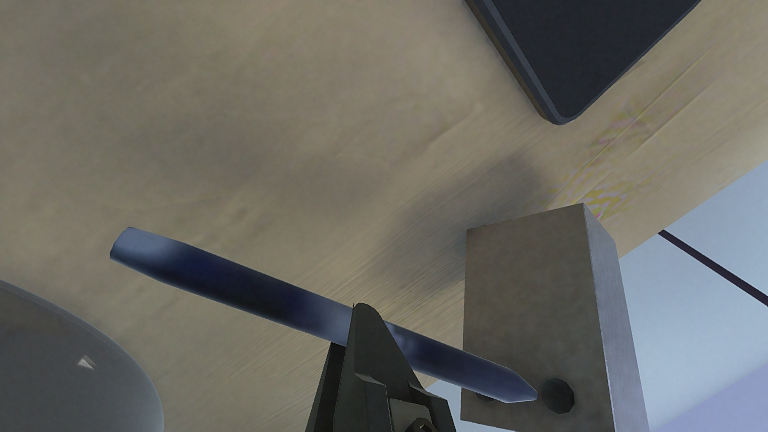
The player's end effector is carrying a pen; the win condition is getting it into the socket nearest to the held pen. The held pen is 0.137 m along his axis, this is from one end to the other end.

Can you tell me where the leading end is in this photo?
(534, 395)

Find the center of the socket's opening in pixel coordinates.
(557, 395)

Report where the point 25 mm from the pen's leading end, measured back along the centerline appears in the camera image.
(480, 375)

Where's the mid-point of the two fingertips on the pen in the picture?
(352, 319)

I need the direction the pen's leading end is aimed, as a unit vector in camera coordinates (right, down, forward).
[0.86, 0.42, 0.28]

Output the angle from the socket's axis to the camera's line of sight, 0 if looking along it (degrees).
20

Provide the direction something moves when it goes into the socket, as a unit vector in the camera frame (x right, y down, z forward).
[0.69, 0.41, 0.59]

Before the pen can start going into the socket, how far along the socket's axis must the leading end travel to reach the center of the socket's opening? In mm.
17 mm

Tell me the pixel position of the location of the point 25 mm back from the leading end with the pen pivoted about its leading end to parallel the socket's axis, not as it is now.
(500, 387)

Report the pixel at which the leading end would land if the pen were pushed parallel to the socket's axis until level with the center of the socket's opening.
(552, 399)

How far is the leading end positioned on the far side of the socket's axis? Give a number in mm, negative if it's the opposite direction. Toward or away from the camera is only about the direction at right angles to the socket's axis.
+2

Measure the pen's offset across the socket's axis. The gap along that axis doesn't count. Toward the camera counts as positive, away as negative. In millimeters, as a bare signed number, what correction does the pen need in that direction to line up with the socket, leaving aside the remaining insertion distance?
2

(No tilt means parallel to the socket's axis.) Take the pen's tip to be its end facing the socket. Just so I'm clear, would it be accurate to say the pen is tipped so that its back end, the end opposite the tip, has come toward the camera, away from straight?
No

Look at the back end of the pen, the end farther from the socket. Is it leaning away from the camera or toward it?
Away

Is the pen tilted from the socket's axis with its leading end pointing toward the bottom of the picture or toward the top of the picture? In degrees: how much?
5 degrees down

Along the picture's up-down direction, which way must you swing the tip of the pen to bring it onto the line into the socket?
Upward
